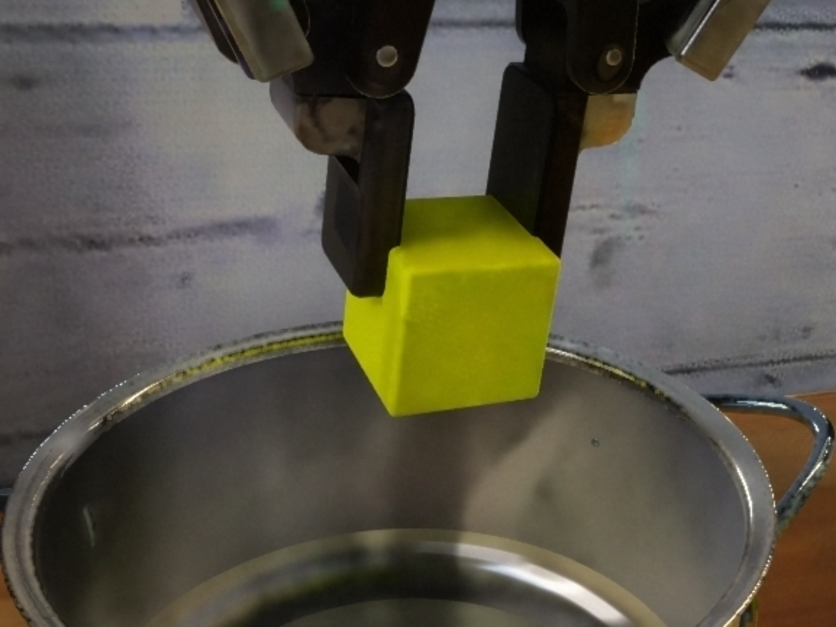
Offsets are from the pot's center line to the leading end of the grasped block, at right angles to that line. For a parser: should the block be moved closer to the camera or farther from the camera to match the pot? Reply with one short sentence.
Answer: It should be moved closer to the camera.

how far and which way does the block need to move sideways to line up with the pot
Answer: 6 mm left

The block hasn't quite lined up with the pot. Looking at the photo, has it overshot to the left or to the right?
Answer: It has overshot to the right.

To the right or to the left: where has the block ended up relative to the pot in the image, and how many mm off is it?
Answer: To the right, 6 mm

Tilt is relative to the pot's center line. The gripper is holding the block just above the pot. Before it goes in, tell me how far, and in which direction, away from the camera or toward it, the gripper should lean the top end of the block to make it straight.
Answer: 5 degrees, away from the camera

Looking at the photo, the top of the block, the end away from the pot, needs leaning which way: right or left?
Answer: left

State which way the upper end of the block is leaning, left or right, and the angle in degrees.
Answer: Right, 6 degrees

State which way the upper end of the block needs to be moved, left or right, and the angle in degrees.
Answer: Left, 6 degrees
